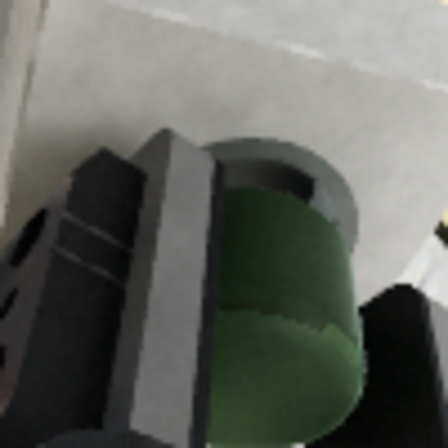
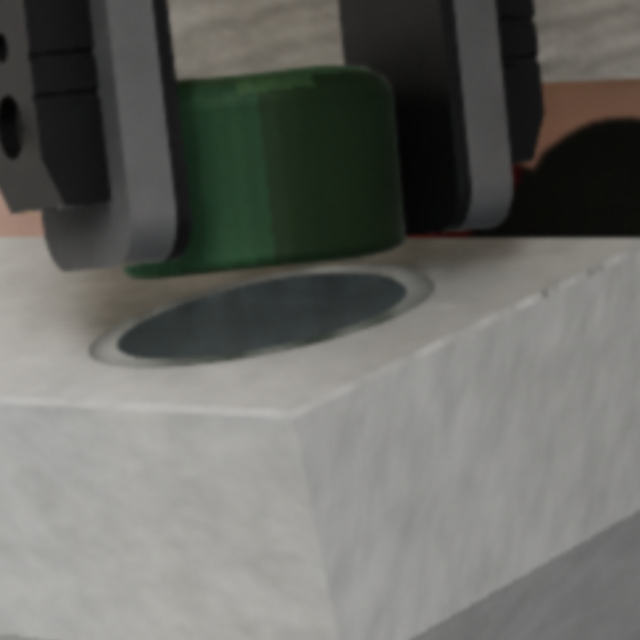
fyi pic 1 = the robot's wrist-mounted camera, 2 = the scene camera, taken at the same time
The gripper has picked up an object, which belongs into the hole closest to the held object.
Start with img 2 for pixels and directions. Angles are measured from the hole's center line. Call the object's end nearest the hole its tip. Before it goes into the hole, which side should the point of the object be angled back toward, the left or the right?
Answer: It should be angled back toward the right.
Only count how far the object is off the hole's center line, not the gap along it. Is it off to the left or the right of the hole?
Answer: right
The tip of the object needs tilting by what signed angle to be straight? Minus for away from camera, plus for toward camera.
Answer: -11°
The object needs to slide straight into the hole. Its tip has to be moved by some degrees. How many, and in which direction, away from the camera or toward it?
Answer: 11 degrees, away from the camera.
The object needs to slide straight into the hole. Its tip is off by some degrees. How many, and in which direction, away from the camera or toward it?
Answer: 11 degrees, toward the camera.
